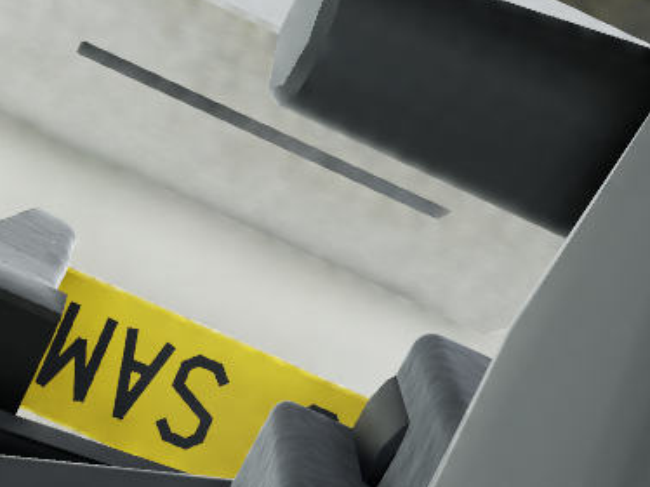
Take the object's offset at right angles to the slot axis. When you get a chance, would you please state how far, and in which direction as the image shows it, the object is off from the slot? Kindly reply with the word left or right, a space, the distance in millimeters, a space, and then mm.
right 7.5 mm

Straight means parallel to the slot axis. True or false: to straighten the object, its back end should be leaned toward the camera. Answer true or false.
true

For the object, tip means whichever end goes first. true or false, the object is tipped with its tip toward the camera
true

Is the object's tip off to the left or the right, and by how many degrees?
The right, 2°

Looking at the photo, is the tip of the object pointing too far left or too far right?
It's pointing too far right.

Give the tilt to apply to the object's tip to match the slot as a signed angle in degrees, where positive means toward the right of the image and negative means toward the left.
-2°
